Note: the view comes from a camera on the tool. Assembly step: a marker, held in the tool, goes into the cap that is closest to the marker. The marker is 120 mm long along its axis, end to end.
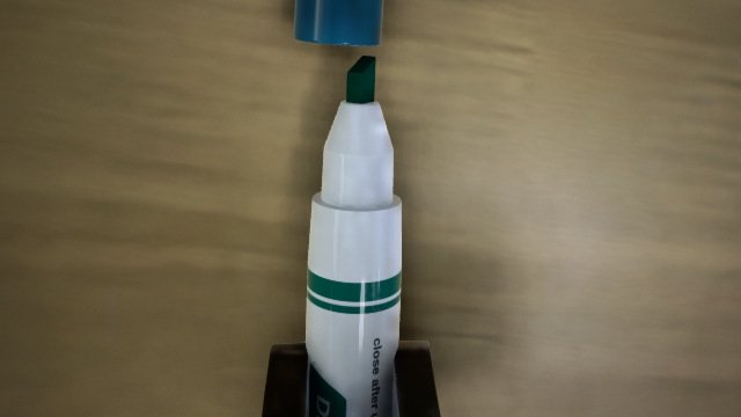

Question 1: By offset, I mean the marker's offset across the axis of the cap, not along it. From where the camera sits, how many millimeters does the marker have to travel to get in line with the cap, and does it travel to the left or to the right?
5 mm, to the left
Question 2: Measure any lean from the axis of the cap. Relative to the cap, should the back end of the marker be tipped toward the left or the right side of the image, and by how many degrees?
Toward the left side, 2 degrees
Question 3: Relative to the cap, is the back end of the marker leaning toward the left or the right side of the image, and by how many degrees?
Toward the right side, 2 degrees
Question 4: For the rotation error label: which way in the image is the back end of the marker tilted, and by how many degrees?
Right, 2°
